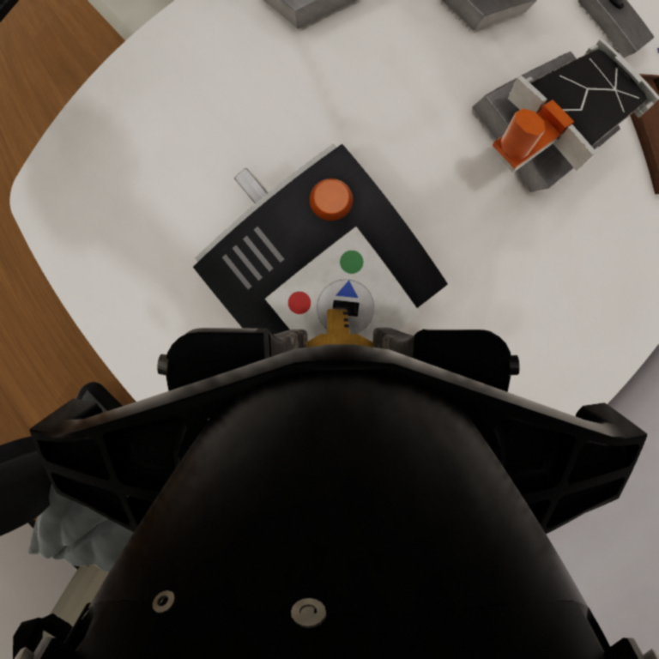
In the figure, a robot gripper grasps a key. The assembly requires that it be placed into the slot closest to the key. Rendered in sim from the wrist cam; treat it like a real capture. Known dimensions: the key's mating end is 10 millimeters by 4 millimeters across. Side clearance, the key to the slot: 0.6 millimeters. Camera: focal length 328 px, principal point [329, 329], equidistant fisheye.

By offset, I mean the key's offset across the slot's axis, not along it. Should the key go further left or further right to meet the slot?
right

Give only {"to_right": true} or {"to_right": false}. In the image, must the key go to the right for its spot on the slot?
{"to_right": true}

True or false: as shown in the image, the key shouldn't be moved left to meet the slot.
True

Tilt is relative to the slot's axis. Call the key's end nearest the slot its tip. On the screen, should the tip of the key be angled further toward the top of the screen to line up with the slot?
No

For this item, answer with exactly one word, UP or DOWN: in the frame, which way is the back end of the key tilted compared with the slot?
DOWN

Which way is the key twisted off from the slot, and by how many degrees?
Counterclockwise, 6°

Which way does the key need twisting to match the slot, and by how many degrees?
Clockwise, 6°
